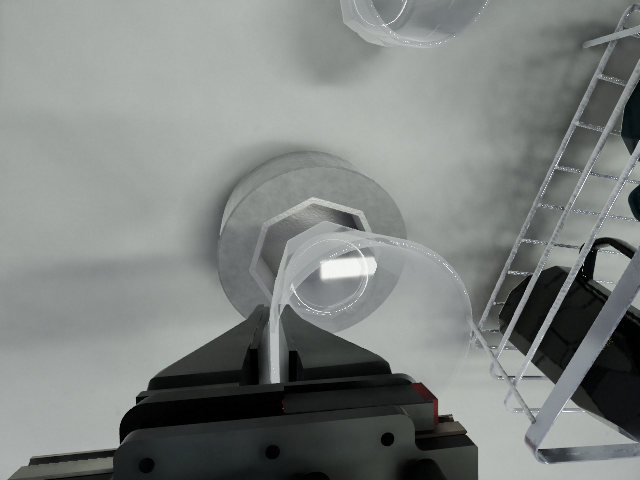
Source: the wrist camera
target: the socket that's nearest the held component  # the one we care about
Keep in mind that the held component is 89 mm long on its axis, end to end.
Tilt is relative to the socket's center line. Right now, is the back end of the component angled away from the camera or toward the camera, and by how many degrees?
Toward the camera, 10.4 degrees
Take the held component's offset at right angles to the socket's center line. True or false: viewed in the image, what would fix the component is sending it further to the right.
False
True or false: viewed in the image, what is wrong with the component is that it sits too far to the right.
True
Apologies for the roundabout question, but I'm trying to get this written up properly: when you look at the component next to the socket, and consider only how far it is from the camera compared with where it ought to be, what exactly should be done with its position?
Move it closer to the camera
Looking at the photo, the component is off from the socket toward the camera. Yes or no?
No
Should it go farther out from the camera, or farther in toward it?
Farther in toward the camera, 6.6 mm.
